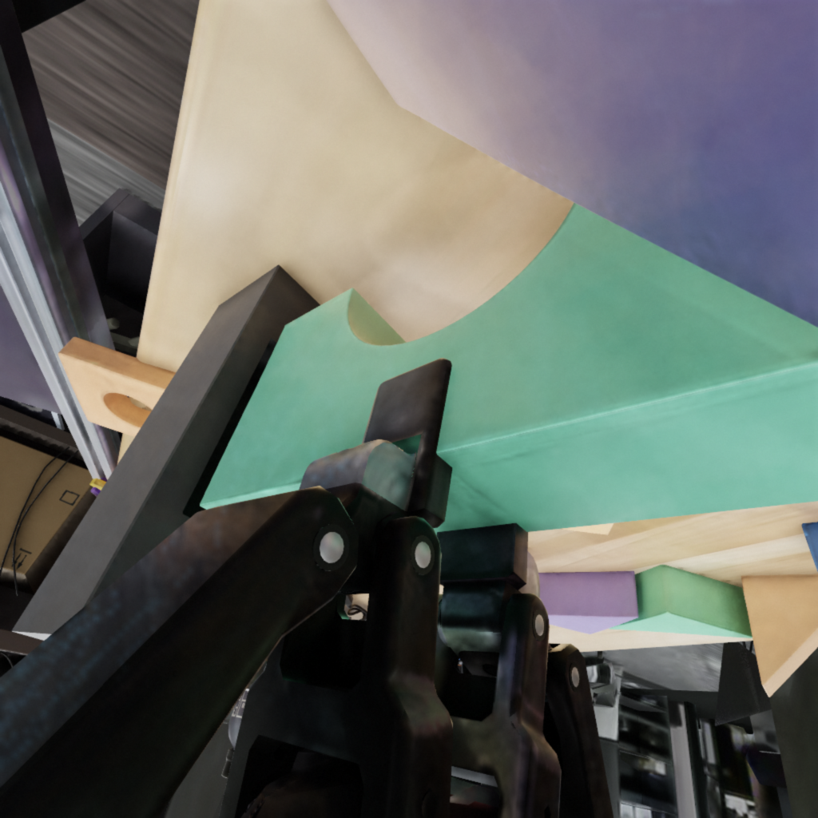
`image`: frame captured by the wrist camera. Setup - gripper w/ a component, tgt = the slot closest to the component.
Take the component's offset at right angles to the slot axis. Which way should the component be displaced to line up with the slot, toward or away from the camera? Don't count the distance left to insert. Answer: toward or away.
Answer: away
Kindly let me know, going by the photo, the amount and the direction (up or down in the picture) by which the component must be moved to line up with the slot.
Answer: Down, 1.8 mm
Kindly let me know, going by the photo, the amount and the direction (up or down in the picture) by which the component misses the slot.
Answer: Up, 1.8 mm
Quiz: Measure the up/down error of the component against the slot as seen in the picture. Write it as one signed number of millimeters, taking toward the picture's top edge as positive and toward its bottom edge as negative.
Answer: +1.8 mm
